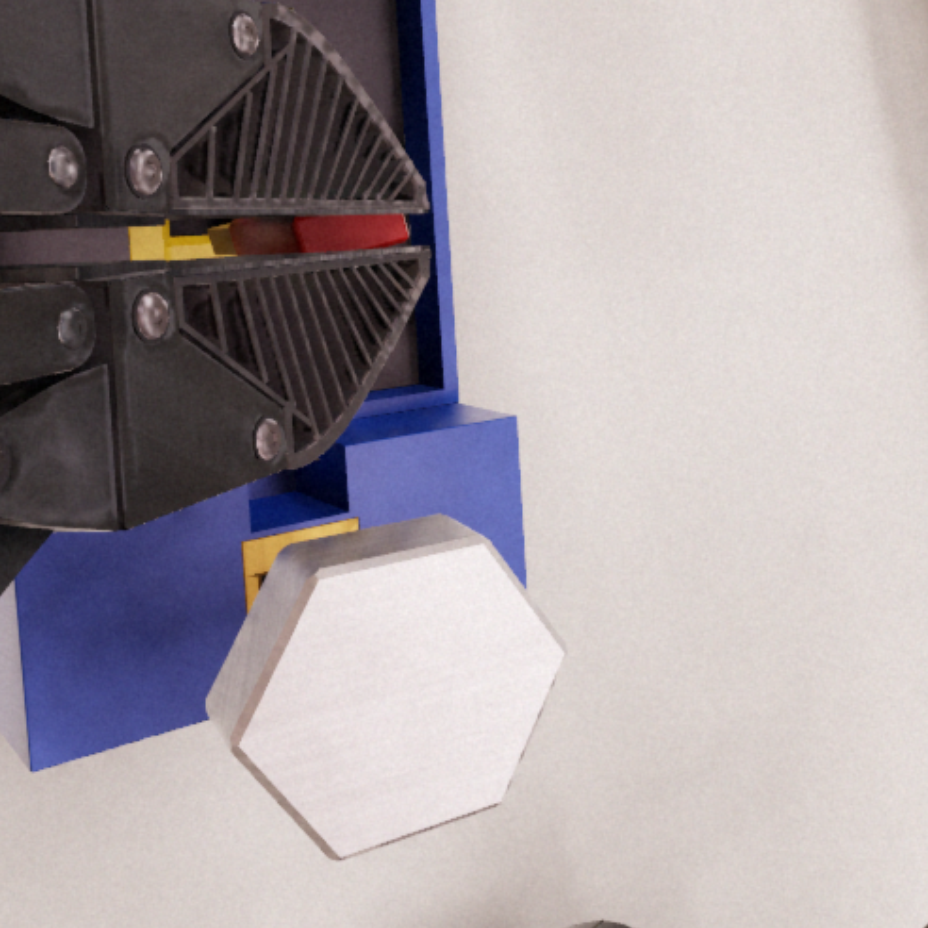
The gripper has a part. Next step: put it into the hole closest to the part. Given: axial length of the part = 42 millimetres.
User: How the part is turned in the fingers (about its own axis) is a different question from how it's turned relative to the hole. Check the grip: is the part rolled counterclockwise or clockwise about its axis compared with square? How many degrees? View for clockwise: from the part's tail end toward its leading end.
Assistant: 12.9 degrees counterclockwise

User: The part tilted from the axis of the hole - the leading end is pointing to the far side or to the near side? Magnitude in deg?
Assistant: 0.9 degrees to the near side

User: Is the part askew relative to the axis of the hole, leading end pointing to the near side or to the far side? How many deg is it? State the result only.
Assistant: 0.9 degrees to the near side

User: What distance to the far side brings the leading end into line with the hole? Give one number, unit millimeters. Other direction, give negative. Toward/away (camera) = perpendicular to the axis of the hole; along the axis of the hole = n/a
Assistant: 0

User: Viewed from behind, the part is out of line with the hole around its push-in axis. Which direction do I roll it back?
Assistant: Clockwise

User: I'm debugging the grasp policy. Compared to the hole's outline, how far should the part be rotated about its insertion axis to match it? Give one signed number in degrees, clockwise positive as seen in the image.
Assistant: 12.1°

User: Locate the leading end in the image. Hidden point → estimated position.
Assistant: [245, 232]

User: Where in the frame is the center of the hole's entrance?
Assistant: [212, 218]

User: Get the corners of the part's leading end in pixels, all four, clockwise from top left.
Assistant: [205, 229], [276, 211], [284, 236], [214, 255]

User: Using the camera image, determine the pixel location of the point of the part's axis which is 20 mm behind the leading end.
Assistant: [293, 231]

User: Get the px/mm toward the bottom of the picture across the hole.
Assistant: 5.8

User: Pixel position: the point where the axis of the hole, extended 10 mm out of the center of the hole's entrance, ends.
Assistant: [232, 218]

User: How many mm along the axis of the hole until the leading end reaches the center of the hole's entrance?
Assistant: 16 mm

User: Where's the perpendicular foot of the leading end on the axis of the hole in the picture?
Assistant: [244, 218]

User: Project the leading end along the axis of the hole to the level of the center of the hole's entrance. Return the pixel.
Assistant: [214, 232]

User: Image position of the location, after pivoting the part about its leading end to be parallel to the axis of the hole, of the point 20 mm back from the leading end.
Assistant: [291, 233]
